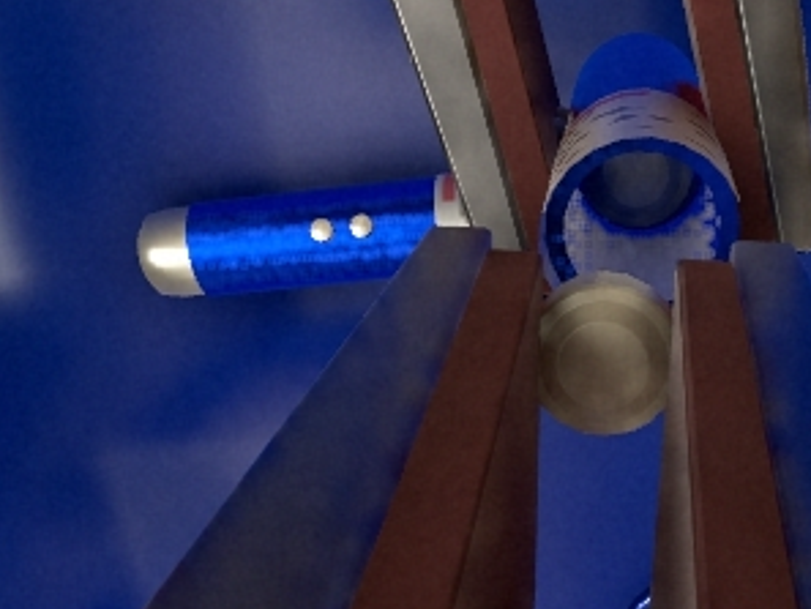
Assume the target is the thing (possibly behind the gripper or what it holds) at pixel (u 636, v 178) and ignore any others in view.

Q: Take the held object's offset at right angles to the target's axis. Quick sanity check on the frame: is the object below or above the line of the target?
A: Below
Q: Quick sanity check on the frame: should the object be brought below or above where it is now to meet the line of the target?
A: Above
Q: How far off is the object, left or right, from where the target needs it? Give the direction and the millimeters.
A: 1.7 mm left
